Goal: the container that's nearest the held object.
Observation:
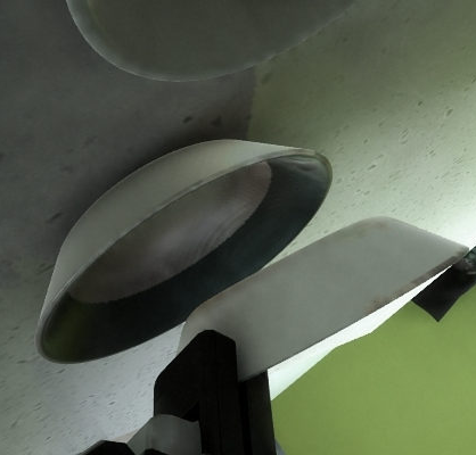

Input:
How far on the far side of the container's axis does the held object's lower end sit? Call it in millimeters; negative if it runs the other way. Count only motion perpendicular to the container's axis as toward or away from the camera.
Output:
-0.7
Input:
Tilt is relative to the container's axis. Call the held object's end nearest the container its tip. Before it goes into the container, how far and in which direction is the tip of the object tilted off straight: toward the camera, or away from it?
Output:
13° toward the camera
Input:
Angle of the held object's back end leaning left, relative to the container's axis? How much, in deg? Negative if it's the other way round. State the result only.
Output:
+7
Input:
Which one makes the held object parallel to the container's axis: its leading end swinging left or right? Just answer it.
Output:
Left
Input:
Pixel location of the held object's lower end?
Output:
(282, 261)
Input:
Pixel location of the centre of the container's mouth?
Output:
(196, 262)
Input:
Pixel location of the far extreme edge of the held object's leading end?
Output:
(282, 264)
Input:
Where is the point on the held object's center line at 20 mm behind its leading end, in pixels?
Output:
(317, 328)
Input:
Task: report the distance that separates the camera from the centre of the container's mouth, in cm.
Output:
20.9 cm
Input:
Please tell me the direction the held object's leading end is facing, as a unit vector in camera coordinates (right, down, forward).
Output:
[-0.47, -0.88, 0.05]
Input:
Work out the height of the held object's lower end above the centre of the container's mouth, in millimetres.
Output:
13.6 mm
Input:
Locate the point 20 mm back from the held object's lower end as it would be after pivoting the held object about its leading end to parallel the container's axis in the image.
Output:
(326, 322)
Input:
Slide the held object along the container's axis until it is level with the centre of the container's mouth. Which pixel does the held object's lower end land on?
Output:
(254, 221)
